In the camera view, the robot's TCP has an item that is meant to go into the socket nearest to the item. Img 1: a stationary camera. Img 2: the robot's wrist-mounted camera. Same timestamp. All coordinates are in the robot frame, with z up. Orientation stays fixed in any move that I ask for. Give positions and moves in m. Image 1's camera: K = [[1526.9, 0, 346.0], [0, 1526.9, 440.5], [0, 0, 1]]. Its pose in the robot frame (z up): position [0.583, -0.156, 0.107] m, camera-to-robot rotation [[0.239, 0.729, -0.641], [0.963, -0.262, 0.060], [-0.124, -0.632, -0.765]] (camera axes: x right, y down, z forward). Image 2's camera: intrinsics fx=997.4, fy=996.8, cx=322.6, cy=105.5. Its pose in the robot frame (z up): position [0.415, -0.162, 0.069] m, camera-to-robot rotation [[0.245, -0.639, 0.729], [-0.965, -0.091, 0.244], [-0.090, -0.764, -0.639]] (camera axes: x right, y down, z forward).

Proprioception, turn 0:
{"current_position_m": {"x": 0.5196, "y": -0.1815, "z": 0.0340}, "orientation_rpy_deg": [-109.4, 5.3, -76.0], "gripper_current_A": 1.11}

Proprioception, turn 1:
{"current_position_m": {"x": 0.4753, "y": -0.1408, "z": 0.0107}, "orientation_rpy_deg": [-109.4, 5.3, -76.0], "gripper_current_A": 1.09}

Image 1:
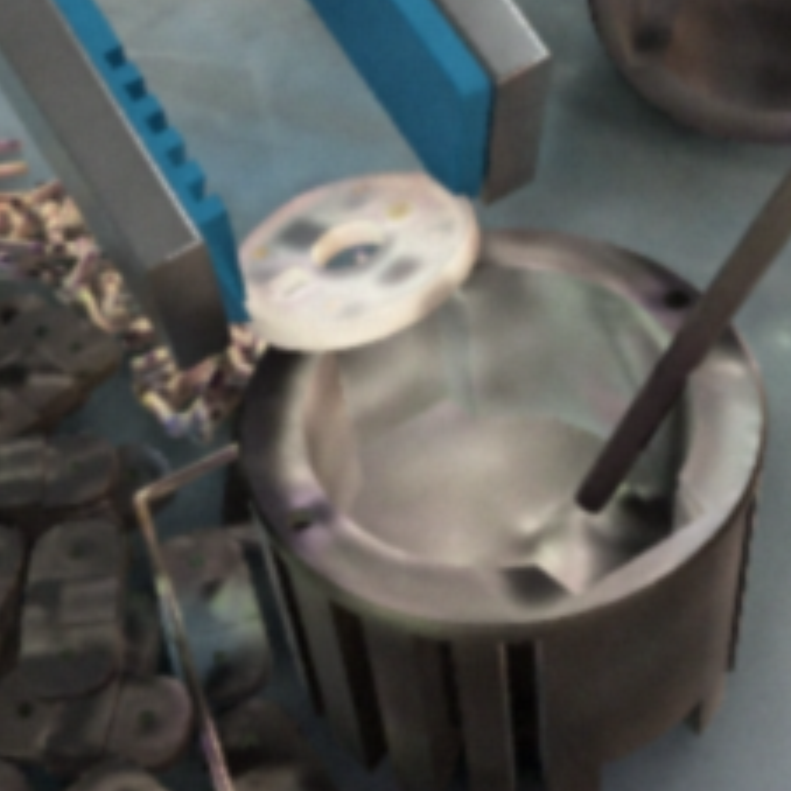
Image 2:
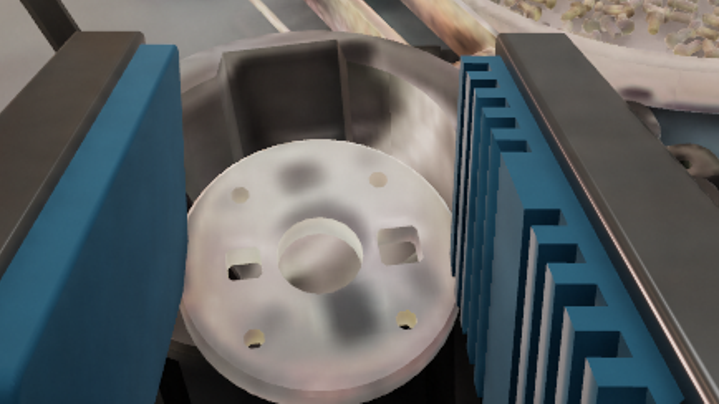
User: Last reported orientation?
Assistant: [-109.4, 5.3, -76.0]
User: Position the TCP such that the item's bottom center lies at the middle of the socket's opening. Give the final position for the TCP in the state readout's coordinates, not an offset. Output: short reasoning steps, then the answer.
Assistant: Now at {"x": 0.4753, "y": -0.1408, "z": 0.0107}
Move by {"x": 0.0181, "y": 0.0088, "z": -0.0051}
x: 0.4753 + 0.0181 = 0.4934
y: -0.1408 + 0.0088 = -0.1320
z: 0.0107 - 0.0051 = 0.0056
Answer: {"x": 0.4934, "y": -0.1320, "z": 0.0056}
